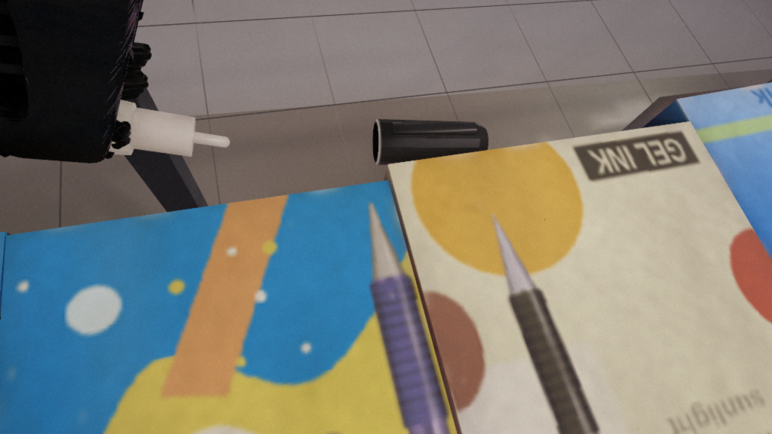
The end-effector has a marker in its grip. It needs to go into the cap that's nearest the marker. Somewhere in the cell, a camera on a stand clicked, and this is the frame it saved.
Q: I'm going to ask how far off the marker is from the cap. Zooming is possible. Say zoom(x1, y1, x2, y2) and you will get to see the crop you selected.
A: zoom(50, 0, 400, 350)
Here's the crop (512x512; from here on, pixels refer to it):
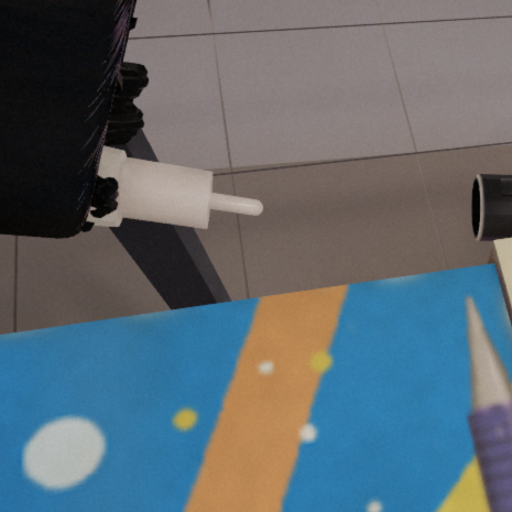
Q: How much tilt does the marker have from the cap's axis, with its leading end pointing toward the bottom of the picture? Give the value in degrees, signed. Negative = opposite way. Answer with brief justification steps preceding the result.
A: Leading end at (262, 208)
10 mm back along its center line: (180, 196)
If it were straight, that would be at (183, 208)
The difference has a component of 12.1 px toward the top of the picture
At about 7.85 px/mm, that's 12.1 / 7.85 = 1.5 mm
Its tail end leans asin(1.5 / 10) = 9° that way, so its leading end points toward the bottom of the picture
Final answer: 9
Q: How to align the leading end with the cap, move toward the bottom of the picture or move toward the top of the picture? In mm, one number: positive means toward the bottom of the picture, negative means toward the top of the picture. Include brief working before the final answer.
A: Leading end at (262, 208), cap at (475, 207)
Gap along the axis ≈ 30.2 mm
Pushed straight in, it lands at (484, 210)
Its miss has a component of 2.5 px toward the bottom of the picture
Scale that way ≈ 6.8 px/mm
Offset = 2.5 / 6.8 = 0.4 mm
Final answer: -0.4
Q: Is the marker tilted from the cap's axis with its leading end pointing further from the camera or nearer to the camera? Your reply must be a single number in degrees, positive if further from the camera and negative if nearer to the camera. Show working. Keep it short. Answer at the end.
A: If it were straight, the marker would be seen about 100° from end-on
It's seen about 88° from end-on
Its tail end leans 100 - 88 = 12° nearer to the camera, so its leading end points further from the camera
Final answer: 12
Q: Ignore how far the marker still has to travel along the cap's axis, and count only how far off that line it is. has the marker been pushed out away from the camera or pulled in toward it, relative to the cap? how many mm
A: pulled in toward the camera, 8.5 mm
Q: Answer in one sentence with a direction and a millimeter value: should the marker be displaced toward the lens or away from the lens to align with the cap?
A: It should be displaced 8.5 mm away from the lens.
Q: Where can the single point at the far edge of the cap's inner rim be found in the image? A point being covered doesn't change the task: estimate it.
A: (471, 207)
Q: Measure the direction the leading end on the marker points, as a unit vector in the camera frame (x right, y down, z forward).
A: [0.92, 0.10, 0.38]
